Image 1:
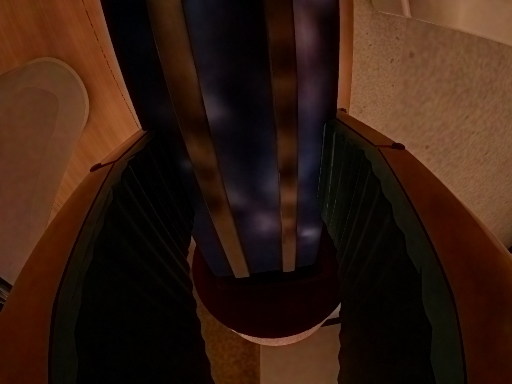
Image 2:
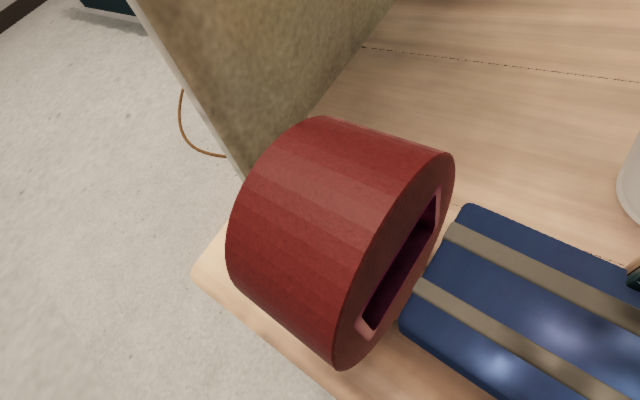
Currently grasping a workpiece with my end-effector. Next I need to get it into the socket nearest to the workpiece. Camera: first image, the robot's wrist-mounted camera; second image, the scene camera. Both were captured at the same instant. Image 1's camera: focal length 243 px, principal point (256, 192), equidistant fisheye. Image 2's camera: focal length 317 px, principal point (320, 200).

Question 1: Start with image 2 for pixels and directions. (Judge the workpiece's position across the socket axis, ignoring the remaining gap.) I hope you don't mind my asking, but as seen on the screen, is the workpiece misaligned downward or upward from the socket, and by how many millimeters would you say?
Upward, 4.3 mm
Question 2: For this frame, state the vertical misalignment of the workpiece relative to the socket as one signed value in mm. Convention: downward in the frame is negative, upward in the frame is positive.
+4.3 mm
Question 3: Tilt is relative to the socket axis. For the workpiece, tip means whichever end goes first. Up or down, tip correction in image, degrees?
Down 2°
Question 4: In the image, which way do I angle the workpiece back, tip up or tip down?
Tip down
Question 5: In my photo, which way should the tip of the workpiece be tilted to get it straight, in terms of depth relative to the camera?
Away from the camera
